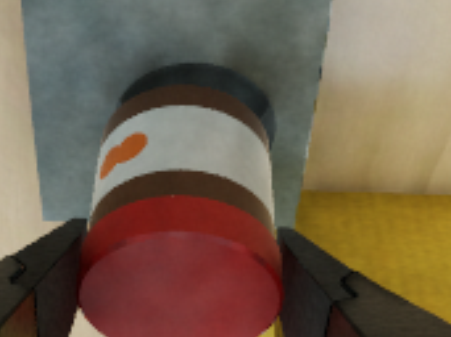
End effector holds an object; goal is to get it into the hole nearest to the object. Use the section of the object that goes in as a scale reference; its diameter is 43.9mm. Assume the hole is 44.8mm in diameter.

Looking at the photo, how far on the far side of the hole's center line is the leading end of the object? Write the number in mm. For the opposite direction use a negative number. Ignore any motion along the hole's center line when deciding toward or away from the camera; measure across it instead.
-2.0
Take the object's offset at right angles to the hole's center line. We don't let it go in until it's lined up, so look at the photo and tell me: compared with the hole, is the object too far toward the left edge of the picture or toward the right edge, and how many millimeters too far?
Toward the left edge, 2.4 mm
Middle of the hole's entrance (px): [194, 129]
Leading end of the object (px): [184, 146]
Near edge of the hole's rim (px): [195, 62]
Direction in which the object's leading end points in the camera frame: [0.02, -0.67, 0.75]
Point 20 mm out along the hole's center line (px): [193, 179]
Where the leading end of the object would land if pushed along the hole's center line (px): [185, 123]
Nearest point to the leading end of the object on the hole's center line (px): [193, 152]
